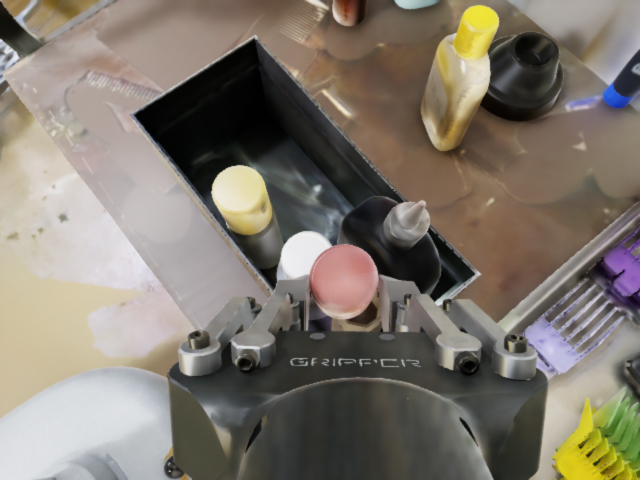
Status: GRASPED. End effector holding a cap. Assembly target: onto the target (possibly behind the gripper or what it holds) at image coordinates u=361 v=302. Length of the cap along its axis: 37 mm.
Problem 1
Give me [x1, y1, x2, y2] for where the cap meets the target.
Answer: [250, 210, 390, 350]
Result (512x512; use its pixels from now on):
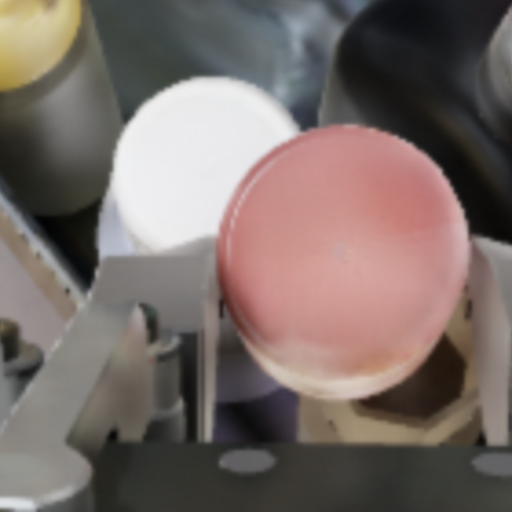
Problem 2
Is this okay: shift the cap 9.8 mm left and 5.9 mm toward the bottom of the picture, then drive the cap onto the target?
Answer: Not yet. That move goes the wrong way. Swing the cap's upper end 5° toward the top of the picture, pivoting on its bottom. Move the cap 9.8 mm right and 5.9 mm toward the bottom of the picture. Then guide it straight on.
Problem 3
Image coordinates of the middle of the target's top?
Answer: (408, 337)
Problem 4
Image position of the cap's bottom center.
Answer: (340, 287)
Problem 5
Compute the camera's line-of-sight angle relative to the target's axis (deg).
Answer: 12°
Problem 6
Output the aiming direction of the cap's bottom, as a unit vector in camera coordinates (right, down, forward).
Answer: [0.02, 0.23, 0.97]
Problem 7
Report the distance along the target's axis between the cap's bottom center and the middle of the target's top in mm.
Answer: Hard to tell from nearly end-on: probably 0 to 20 mm. A look from the side would help.
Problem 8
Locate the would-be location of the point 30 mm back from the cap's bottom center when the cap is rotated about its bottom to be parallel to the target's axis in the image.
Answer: (348, 234)
